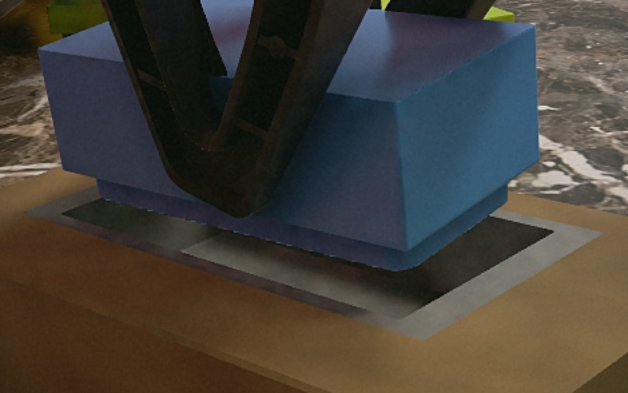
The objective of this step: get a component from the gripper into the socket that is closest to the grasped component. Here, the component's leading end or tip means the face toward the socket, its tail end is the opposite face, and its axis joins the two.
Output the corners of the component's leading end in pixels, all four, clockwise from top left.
(90, 197), (208, 138), (517, 197), (405, 276)
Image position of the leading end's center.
(293, 197)
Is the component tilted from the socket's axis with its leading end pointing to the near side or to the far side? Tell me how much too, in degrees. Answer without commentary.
far side, 3 deg
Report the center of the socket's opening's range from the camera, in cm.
18.7 cm
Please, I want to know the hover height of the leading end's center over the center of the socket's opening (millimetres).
3.7 mm
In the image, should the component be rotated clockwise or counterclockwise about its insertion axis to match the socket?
clockwise
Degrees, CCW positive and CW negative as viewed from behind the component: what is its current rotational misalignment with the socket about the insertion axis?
3°
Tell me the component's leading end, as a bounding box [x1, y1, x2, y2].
[90, 138, 517, 276]
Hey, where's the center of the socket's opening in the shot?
(293, 222)
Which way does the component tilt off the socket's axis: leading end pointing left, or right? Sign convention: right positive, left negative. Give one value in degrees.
3
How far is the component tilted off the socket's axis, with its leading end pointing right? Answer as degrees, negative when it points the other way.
3
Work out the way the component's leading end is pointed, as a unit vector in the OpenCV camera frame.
[0.12, 0.89, 0.44]
